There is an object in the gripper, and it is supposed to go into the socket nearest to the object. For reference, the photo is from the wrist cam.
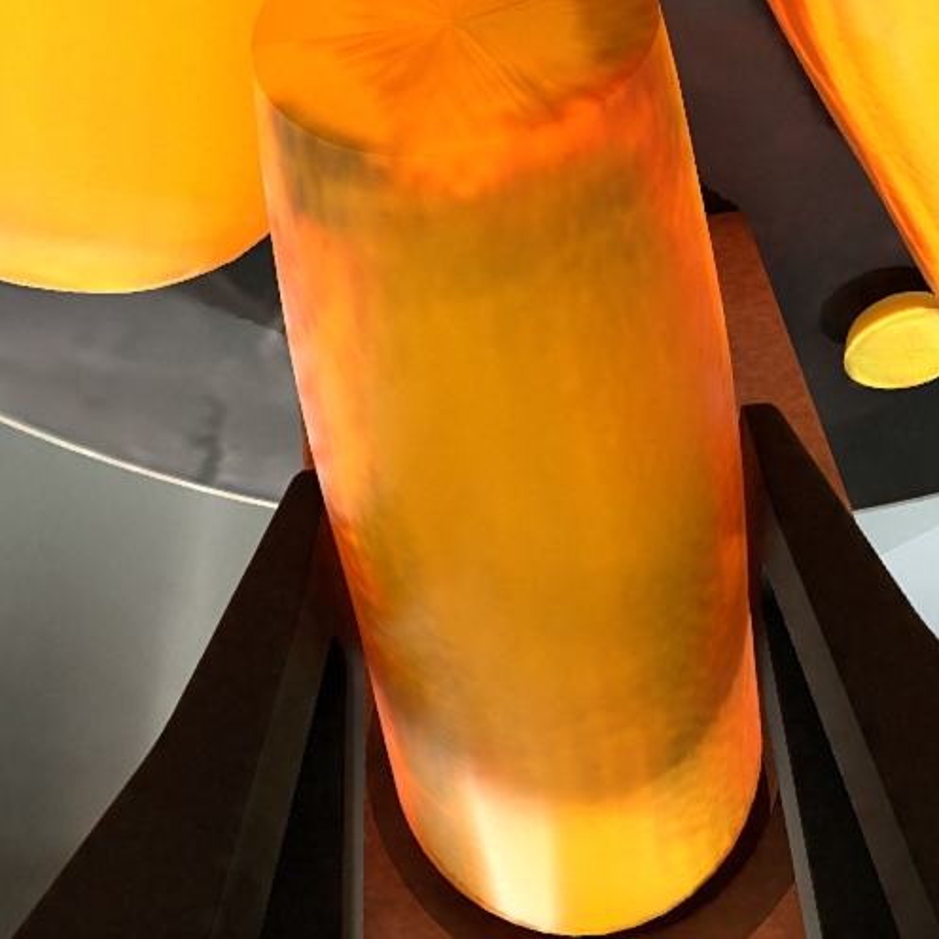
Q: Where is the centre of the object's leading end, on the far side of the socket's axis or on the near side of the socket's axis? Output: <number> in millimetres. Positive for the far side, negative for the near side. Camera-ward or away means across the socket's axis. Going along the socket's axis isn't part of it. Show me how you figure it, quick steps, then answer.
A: Leading end at [577, 744], socket at [597, 745]
Gap along the axis ≈ 1.9 mm
Pushed straight in, it lands at [578, 749]
Its miss has a component of 1.2 px to the near side
Scale that way ≈ 7.73 px/mm
Offset = 1.2 / 7.73 = 0.2 mm
Answer: -0.2

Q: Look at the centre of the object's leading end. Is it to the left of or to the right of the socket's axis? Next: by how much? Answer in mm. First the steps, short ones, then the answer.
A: Leading end at [577, 744], socket at [597, 745]
Gap along the axis ≈ 1.9 mm
Pushed straight in, it lands at [578, 749]
Its miss has a component of 19.3 px left
Scale that way ≈ 8.07 px/mm
Offset = 19.3 / 8.07 = 2.4 mm
Answer: left, 2.4 mm

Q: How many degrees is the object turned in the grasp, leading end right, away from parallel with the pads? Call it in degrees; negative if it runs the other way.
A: +1

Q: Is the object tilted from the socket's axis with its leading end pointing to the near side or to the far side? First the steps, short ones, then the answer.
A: If it were straight, the object would be seen about 22° from end-on
It's seen about 24° from end-on
Its rear end leans 24 - 22 = 2° to the far side, so its leading end points to the near side
Answer: near side

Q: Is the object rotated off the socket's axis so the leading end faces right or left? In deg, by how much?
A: 0°
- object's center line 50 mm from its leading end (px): [542, 524]
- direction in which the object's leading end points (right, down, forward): [0.01, 0.62, 0.78]
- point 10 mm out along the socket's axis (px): [594, 714]
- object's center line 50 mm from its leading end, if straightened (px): [549, 539]
